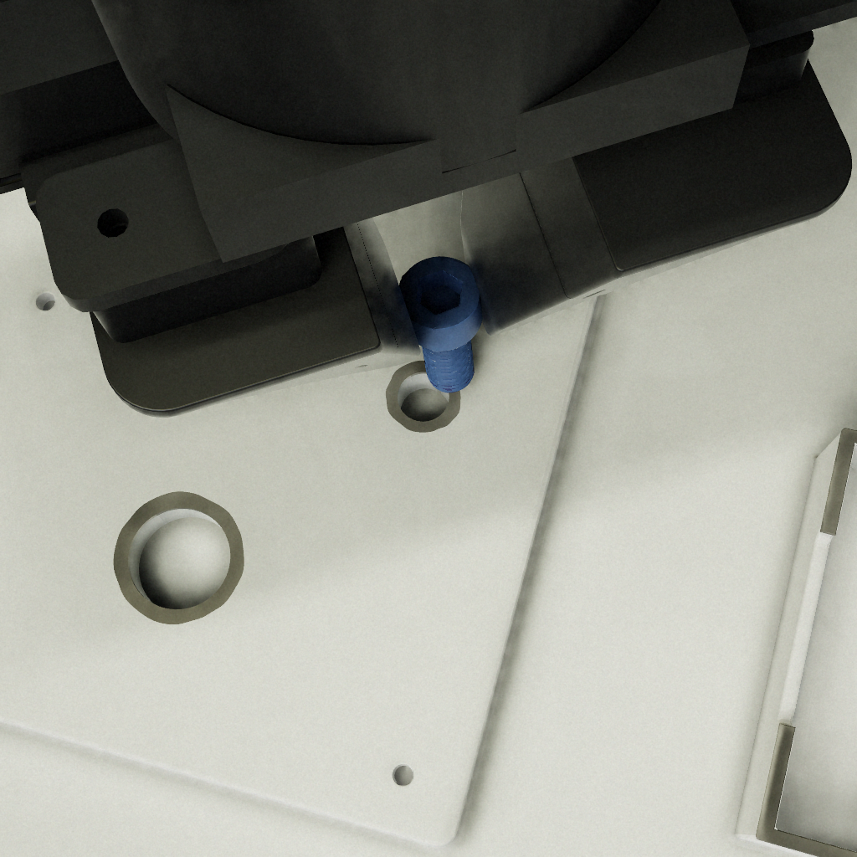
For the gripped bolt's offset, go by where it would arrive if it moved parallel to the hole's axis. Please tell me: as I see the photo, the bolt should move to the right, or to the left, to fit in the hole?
To the left
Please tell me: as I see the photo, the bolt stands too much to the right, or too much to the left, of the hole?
Too much to the right
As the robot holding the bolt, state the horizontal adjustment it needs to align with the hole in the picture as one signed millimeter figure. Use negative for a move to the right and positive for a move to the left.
+5 mm
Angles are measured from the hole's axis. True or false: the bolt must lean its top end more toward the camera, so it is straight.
True
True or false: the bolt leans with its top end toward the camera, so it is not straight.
False
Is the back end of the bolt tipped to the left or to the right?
left
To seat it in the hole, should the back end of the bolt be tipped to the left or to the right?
right
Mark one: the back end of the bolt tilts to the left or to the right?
left
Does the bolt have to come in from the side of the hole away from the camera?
Yes
